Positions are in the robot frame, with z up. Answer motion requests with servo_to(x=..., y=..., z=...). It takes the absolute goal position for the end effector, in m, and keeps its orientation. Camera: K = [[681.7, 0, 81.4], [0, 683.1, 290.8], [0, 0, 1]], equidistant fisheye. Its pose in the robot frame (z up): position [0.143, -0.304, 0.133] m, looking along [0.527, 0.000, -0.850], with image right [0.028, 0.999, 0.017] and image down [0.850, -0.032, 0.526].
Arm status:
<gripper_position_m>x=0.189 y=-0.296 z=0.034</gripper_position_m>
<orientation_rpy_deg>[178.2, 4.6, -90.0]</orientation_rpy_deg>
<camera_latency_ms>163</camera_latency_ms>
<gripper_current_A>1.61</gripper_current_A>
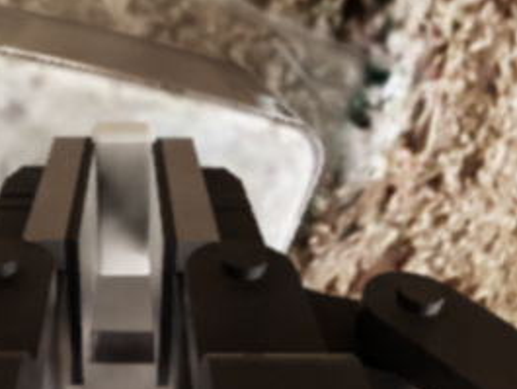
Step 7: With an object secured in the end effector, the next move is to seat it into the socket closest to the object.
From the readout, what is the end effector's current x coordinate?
0.189

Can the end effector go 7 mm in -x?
servo_to(x=0.182, y=-0.296, z=0.034)
